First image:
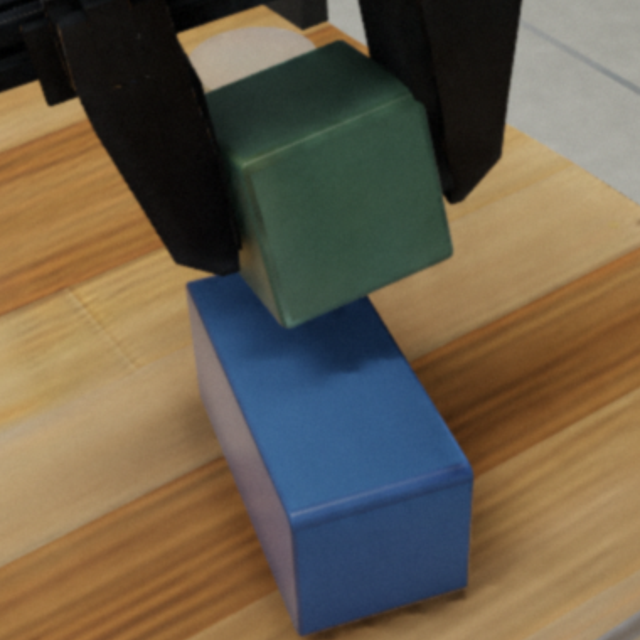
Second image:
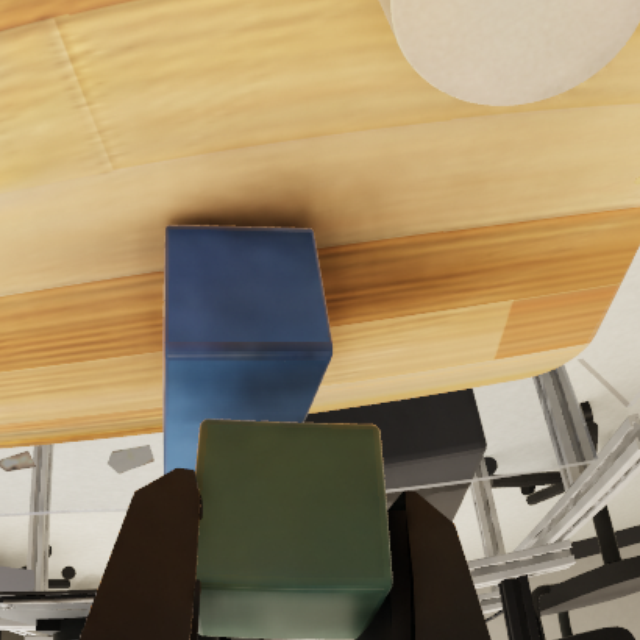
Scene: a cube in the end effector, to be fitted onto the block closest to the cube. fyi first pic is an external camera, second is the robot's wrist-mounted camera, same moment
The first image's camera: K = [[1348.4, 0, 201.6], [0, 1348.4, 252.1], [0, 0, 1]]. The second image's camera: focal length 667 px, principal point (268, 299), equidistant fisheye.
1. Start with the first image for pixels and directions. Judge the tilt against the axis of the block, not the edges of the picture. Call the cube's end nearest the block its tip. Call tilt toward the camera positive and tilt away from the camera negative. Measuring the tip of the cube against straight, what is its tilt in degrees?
+6°
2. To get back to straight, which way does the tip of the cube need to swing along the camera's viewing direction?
Away from the camera
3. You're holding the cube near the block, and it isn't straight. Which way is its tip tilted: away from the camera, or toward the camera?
toward
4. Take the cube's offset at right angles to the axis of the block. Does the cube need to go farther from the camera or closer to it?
Closer to the camera, by 12.9 mm.
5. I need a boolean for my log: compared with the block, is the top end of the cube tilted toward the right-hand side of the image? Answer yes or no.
no
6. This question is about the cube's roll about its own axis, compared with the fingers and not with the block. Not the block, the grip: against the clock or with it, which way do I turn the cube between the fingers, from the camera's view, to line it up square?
with
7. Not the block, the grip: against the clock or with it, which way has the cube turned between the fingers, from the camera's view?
against
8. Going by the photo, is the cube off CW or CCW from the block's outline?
It's off 6° CCW.
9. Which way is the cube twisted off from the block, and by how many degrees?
Counterclockwise, 6°
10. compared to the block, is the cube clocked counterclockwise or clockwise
counterclockwise
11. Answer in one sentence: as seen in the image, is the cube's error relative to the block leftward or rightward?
Its error is rightward.
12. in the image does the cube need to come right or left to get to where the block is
left
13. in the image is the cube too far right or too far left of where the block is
too far right
